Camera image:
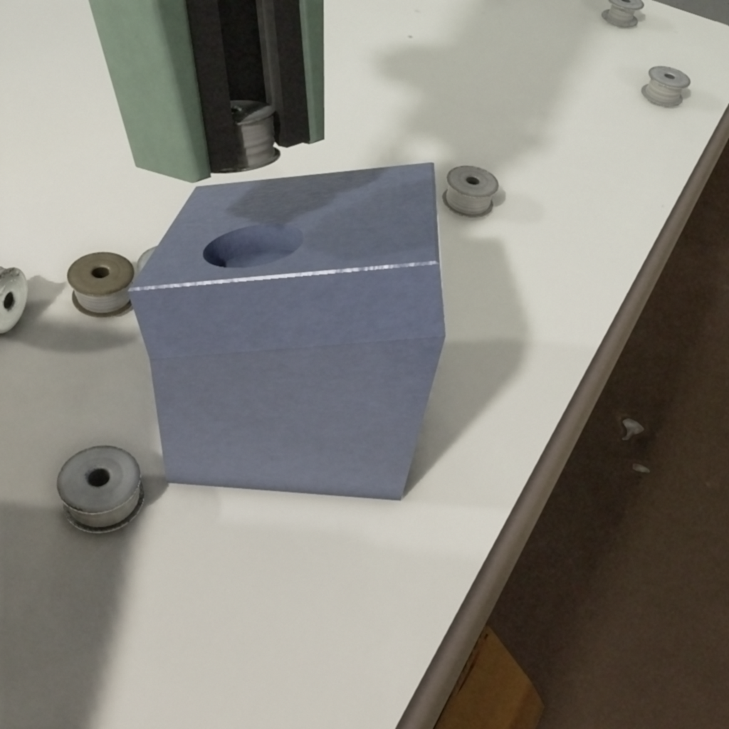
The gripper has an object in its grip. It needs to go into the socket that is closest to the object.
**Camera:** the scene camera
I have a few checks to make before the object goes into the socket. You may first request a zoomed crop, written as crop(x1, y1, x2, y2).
crop(150, 90, 340, 280)
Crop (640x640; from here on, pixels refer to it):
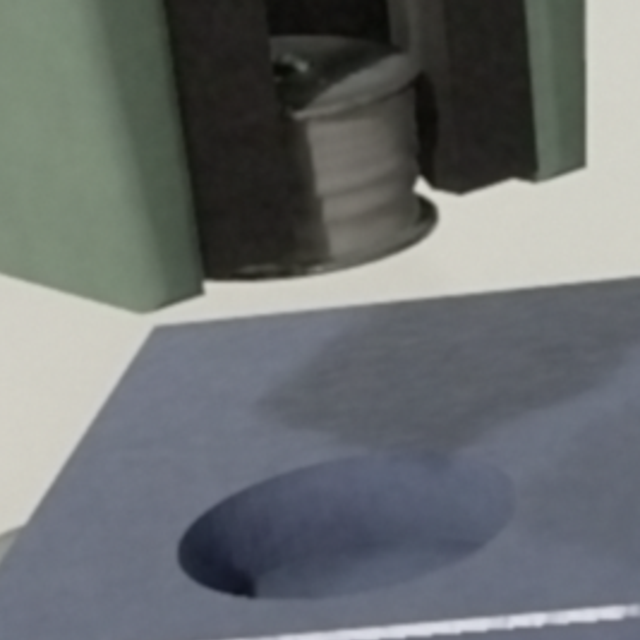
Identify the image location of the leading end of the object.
[282, 242]
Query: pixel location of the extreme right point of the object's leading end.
[440, 224]
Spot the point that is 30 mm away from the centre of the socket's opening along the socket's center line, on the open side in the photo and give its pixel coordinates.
[258, 109]
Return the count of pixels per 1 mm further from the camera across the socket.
5.4
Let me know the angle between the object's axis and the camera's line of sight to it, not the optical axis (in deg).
74°
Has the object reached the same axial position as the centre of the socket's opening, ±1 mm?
No
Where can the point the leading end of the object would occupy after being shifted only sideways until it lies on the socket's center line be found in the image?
[289, 248]
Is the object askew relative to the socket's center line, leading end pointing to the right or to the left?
Left
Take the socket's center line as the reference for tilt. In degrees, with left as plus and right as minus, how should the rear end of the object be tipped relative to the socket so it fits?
+4°
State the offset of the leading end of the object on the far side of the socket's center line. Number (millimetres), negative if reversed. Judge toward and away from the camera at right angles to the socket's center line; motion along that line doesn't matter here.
+1.8
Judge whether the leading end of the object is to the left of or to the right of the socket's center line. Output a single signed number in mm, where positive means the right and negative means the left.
-0.4
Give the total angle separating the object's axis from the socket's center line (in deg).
4°
